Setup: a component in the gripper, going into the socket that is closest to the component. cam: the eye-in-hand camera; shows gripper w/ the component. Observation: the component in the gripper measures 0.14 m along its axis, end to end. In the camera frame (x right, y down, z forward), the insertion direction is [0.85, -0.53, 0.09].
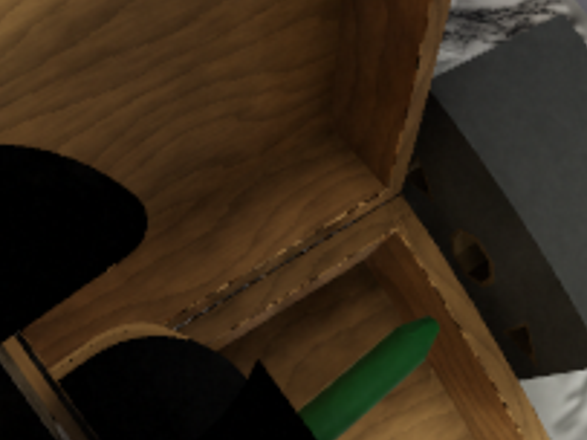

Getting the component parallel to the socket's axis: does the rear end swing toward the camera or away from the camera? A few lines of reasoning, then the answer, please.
Leading end at (432, 322)
20 mm back along its center line: (366, 381)
If it were straight, that would be at (356, 375)
The difference has a component of 3.8 px toward the camera
At about 1.39 px/mm, that's 3.8 / 1.39 = 2.7 mm
Its rear end leans asin(2.7 / 20) = 8° that way, so its leading end points away from the camera
Final answer: away

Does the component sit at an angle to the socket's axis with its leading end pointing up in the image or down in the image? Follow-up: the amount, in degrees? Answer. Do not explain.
up, 6 degrees

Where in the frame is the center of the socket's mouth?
(471, 258)

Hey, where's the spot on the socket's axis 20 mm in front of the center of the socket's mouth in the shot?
(401, 306)

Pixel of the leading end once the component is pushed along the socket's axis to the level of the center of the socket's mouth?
(486, 284)

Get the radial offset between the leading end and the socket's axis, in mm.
6.5 mm
